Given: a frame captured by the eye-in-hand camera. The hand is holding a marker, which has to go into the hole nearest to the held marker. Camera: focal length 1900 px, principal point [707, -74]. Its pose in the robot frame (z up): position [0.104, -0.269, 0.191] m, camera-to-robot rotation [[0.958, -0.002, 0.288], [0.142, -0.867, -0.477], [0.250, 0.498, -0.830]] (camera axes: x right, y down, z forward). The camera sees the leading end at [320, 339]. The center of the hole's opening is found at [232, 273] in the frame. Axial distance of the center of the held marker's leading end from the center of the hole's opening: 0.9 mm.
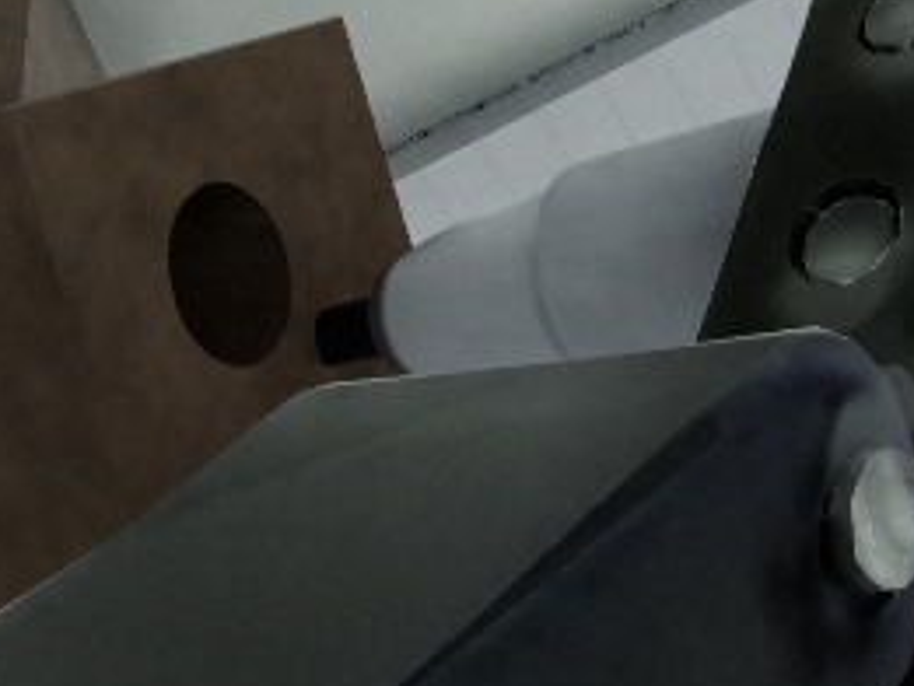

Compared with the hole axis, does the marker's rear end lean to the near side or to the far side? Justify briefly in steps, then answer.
Leading end at [320, 339]
30 mm back along its center line: [637, 266]
If it were straight, that would be at [659, 259]
The difference has a component of 20.9 px to the near side
At about 6.34 px/mm, that's 20.9 / 6.34 = 3.3 mm
Its rear end leans asin(3.3 / 30) = 6° that way, so its leading end points to the far side
So: near side
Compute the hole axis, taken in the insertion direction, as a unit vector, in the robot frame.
[-0.74, -0.54, -0.40]
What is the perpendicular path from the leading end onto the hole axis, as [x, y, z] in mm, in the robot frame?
[-6.1, 7.8, 0.6]
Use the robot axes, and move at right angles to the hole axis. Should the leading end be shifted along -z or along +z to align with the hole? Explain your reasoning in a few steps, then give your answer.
Move toward the bottom of the picture ≈ -6.4 mm, along [0.19, -0.73, 0.65]
Move to the far side ≈ -7.5 mm, along [0.65, -0.41, -0.64]
z: -6.4 × 0.65 + -7.5 × -0.64 = 0.6 mm
So: +z
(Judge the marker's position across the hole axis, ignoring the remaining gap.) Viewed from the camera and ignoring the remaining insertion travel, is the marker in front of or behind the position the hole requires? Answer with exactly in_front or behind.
behind
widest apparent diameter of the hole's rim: 187 px
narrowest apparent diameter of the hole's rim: 119 px
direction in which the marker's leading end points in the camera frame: [-0.84, 0.28, 0.48]
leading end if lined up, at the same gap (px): [242, 270]
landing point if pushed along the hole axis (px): [310, 342]
